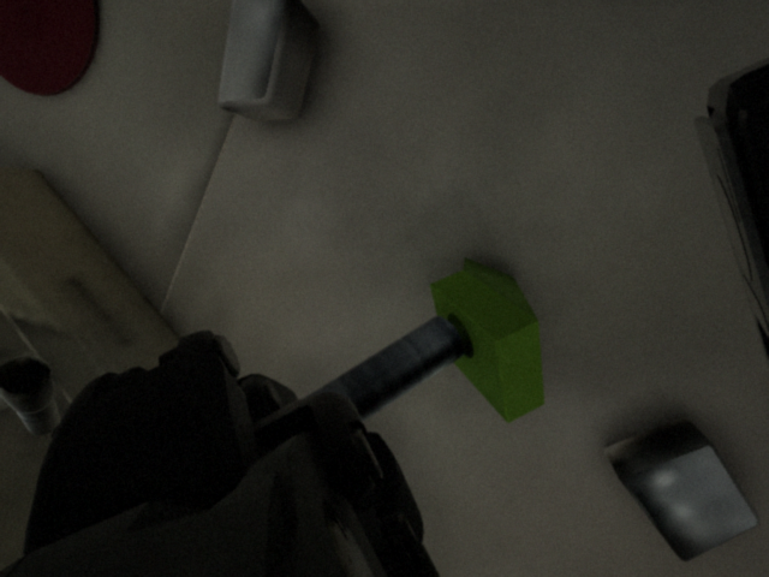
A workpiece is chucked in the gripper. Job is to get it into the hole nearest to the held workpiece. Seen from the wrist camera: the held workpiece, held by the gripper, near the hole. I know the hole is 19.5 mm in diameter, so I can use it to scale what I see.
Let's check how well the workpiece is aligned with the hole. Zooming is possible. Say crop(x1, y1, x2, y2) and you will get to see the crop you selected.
crop(300, 250, 530, 480)
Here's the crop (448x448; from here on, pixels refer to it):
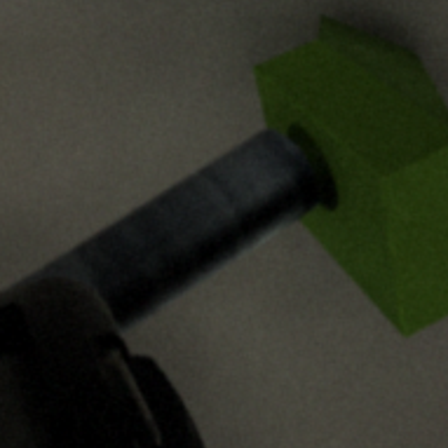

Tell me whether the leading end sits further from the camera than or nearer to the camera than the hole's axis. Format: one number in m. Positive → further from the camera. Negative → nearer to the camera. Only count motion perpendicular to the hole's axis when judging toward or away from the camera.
-0.002

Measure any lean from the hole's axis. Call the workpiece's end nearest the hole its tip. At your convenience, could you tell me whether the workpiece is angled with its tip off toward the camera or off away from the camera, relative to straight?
Away

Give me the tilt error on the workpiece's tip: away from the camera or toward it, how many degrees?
Away from the camera, 7°

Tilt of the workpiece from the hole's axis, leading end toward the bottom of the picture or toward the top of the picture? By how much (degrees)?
7° up

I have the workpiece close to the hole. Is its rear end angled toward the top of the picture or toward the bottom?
Bottom

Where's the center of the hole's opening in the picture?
x=311, y=167

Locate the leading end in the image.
x=295, y=163

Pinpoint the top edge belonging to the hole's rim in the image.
x=290, y=124

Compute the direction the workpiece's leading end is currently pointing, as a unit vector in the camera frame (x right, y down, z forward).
[0.83, -0.46, 0.32]

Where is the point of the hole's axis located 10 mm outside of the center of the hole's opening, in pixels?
x=269, y=186

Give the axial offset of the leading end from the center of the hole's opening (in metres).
0.004

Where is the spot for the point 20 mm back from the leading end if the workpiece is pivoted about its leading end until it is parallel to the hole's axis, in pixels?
x=208, y=204

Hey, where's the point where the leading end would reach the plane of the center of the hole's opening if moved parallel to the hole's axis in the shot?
x=310, y=156

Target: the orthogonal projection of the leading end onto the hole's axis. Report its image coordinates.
x=297, y=174

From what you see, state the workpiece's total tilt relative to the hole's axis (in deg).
10
